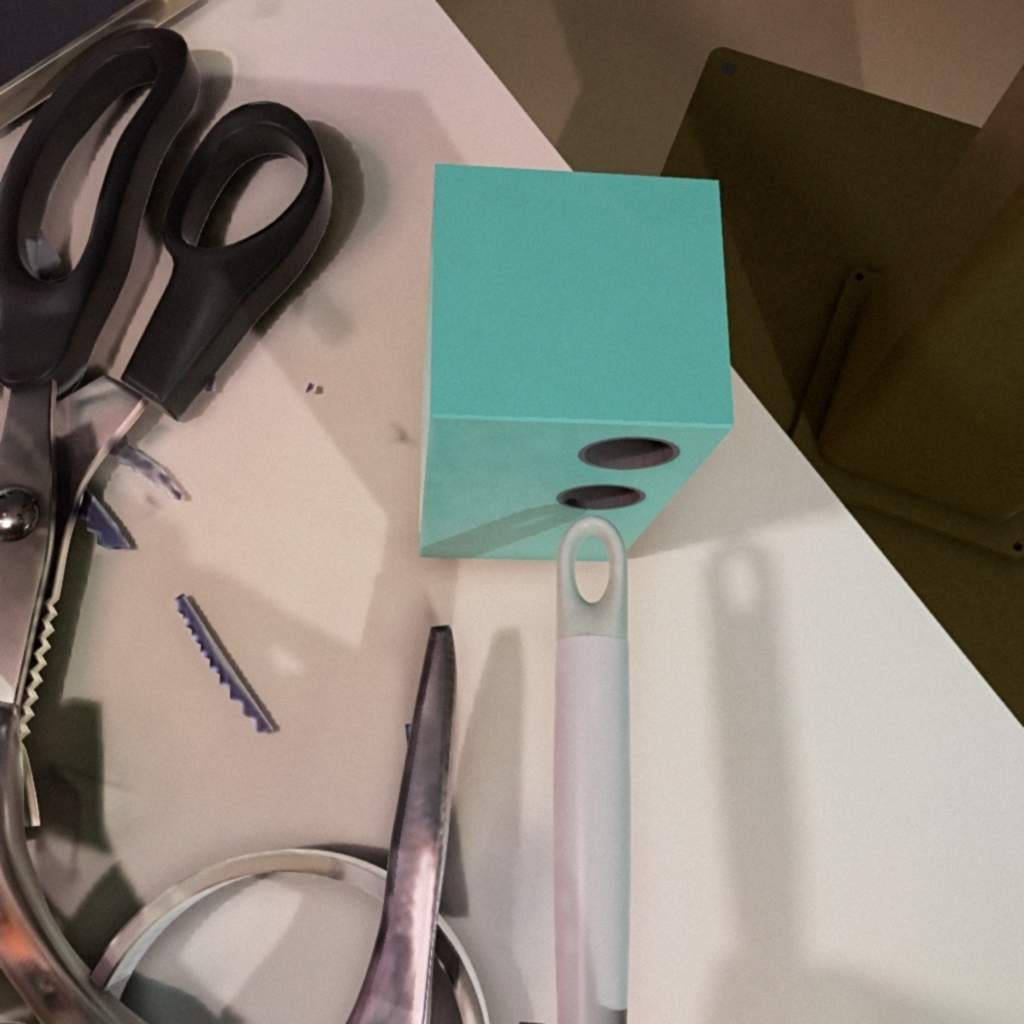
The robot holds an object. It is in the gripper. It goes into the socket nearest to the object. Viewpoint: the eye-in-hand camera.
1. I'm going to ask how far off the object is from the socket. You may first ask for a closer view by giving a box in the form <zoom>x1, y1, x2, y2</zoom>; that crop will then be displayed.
<zoom>360, 460, 780, 880</zoom>
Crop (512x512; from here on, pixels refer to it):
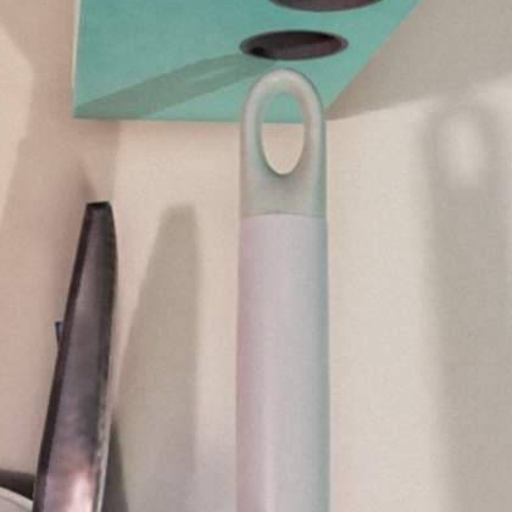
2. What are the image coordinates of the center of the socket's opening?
(293, 45)
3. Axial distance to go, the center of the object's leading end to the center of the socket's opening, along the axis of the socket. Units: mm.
3.8 mm
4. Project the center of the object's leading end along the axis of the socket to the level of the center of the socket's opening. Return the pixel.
(282, 46)
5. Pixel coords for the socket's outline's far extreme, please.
(293, 59)
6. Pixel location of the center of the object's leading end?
(282, 69)
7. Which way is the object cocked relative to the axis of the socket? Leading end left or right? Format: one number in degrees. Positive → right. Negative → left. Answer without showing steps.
1
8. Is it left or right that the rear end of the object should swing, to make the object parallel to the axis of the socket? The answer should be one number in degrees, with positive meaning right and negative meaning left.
1
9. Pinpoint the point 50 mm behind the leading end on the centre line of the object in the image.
(283, 394)
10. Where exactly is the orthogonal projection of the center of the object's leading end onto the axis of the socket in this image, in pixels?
(294, 68)
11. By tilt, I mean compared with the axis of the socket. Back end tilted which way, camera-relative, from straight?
Toward the camera.
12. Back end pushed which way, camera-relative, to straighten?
Away from the camera.
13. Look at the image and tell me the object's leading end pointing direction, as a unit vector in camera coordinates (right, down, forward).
[0.02, -0.94, 0.33]
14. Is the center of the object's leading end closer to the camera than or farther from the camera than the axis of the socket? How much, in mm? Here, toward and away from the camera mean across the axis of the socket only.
farther, 0.3 mm
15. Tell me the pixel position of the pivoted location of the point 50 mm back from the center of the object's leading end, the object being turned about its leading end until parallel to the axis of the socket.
(290, 396)
